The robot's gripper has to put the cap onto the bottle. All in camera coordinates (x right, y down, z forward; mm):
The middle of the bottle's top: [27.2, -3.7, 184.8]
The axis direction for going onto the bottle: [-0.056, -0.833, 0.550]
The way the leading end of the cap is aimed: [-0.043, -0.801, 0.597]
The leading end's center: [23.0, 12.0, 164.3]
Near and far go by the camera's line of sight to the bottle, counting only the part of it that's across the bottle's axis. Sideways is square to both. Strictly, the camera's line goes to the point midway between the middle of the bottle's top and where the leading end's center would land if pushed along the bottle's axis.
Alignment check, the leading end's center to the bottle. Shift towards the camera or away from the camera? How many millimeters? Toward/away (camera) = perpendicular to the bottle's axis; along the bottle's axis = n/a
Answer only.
9.4 mm away
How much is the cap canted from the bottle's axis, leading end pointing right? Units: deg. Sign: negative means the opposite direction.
0
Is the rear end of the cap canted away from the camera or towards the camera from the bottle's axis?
towards
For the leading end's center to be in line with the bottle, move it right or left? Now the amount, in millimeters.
3.7 mm right
